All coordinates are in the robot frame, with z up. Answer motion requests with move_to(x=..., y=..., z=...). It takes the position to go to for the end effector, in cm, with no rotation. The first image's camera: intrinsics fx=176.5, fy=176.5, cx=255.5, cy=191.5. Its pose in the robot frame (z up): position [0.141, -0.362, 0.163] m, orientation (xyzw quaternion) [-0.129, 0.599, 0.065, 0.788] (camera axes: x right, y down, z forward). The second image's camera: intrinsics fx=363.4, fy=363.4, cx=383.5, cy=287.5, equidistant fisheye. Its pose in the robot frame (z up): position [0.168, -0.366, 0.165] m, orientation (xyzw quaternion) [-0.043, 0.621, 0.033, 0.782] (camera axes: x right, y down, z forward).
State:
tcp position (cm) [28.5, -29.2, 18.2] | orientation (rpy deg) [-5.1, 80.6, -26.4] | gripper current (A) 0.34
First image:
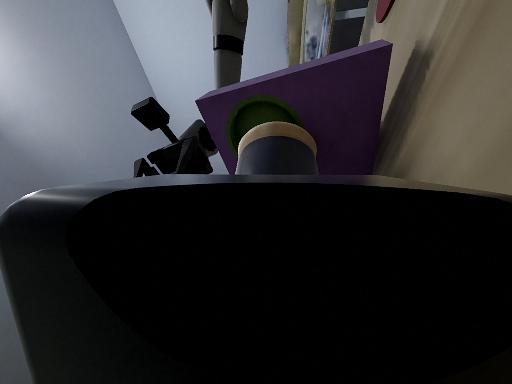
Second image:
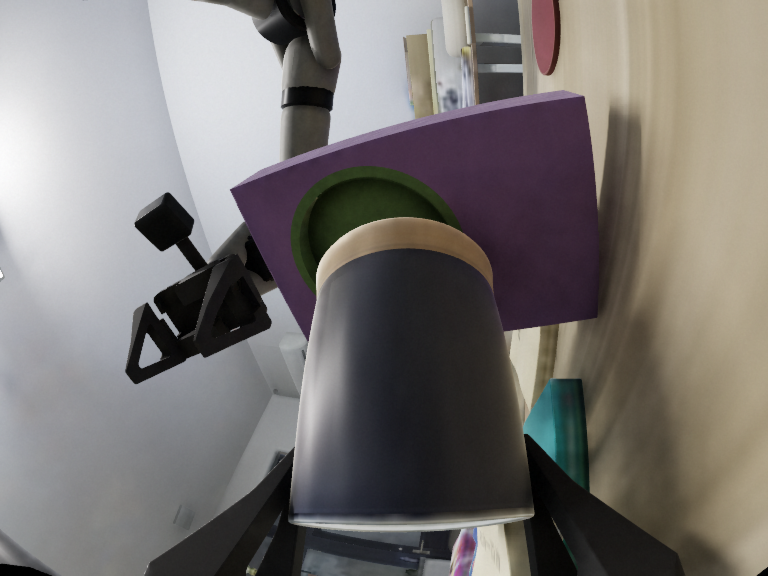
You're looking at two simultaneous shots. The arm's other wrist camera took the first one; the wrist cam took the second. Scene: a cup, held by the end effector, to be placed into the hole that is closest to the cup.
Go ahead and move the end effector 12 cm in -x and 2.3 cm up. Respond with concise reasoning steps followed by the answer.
Now at [28.5, -29.2, 18.2]
Move by [-12.0, 0.0, 2.3]
x: 28.5 - 12.0 = 16.5
y: -29.2 + 0.0 = -29.2
z: 18.2 + 2.3 = 20.5
Answer: move_to(x=16.5, y=-29.2, z=20.5)
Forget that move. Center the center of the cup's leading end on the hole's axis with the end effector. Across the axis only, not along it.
move_to(x=28.3, y=-29.6, z=19.9)
